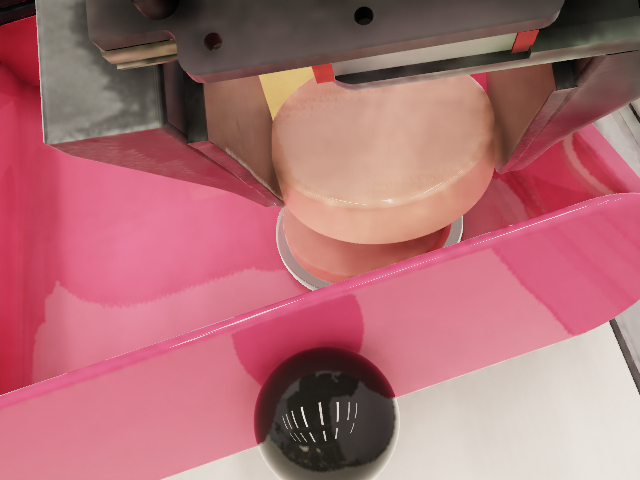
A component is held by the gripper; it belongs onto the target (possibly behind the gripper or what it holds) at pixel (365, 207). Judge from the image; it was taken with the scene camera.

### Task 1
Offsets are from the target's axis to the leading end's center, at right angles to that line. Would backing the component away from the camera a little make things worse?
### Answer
No
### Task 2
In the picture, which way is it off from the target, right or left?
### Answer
right
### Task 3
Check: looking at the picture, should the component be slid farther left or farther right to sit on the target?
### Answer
Farther left
